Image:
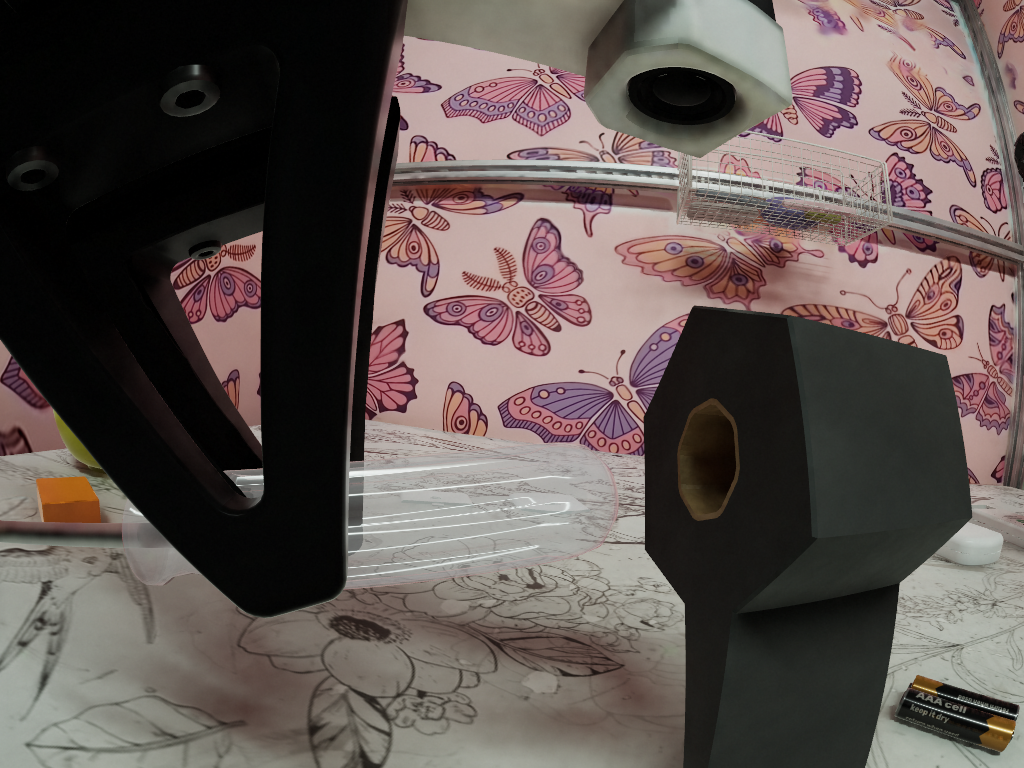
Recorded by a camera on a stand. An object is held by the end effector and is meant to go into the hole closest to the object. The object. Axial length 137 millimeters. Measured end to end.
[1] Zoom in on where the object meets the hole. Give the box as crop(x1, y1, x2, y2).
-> crop(320, 140, 910, 730)
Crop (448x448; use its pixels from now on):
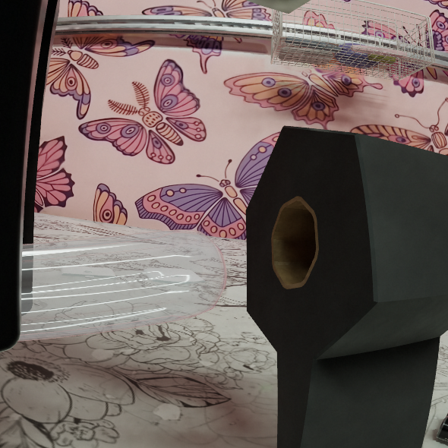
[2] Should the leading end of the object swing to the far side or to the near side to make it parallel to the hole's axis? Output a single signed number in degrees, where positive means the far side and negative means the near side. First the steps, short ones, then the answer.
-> If it were straight, the object would be seen about 70° from end-on
It's seen about 66° from end-on
Its back end leans 70 - 66 = 4° to the near side, so its leading end points to the far side
=> -4
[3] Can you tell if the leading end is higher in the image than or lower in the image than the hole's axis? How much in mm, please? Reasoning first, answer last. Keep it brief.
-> Leading end at [220, 267], hole at [292, 243]
Gap along the axis ≈ 18.5 mm
Pushed straight in, it lands at [295, 269]
Its miss has a component of 26.3 px toward the bottom of the picture
Scale that way ≈ 4.36 px/mm
Offset = 26.3 / 4.36 = 6.0 mm
=> 6.0 mm lower
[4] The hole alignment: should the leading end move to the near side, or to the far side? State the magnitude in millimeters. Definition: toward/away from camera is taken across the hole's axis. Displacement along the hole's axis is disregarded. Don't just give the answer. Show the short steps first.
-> Leading end at [220, 267], hole at [292, 243]
Gap along the axis ≈ 18.5 mm
Pushed straight in, it lands at [295, 269]
Its miss has a component of 4.2 px to the near side
Scale that way ≈ 2.23 px/mm
Offset = 4.2 / 2.23 = 1.9 mm
=> 1.9 mm to the far side
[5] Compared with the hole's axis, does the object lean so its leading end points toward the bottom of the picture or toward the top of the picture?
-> up
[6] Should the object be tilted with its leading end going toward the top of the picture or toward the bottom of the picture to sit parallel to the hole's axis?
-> down
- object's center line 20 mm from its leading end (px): [126, 282]
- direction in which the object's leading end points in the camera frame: [0.97, -0.08, 0.24]
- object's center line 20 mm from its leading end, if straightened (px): [124, 262]
